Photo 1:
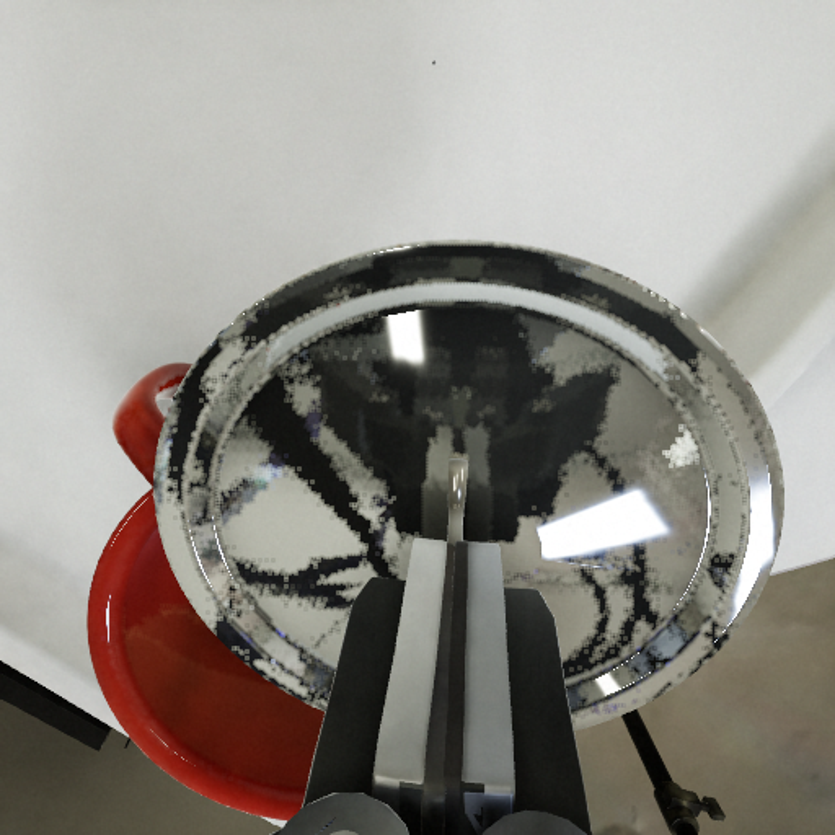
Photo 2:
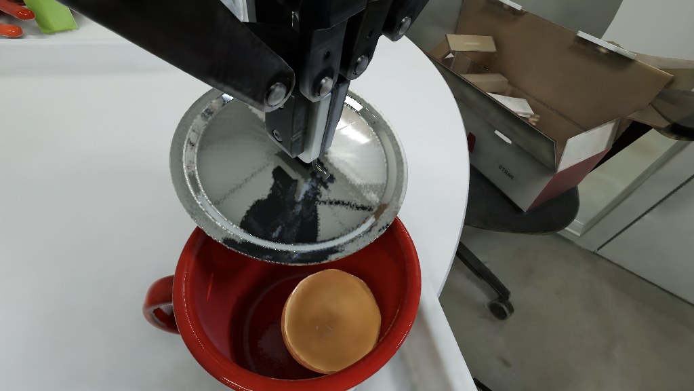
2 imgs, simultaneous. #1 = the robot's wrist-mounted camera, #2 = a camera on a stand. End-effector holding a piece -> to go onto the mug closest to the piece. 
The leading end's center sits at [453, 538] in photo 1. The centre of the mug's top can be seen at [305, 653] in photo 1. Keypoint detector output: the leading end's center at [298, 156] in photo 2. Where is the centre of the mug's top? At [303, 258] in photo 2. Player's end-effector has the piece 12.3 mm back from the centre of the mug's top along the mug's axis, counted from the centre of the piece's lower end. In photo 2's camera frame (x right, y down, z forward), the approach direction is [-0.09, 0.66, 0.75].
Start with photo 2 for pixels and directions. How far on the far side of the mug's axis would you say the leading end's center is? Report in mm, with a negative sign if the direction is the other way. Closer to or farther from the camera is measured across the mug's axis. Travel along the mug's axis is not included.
44.1

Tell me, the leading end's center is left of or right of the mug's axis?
Left

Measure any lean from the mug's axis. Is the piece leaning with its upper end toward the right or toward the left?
Its upper end is leaning toward the right.

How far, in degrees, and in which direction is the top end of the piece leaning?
6° to the right

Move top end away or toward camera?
away
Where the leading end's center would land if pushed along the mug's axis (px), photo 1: [450, 509]
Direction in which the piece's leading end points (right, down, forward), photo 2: [-0.21, 0.48, 0.85]
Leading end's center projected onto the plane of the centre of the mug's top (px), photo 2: [299, 176]
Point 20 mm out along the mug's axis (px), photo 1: [281, 729]

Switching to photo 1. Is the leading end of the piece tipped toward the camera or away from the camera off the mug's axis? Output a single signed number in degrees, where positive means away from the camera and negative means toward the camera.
-14

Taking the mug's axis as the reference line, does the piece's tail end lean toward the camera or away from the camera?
Away
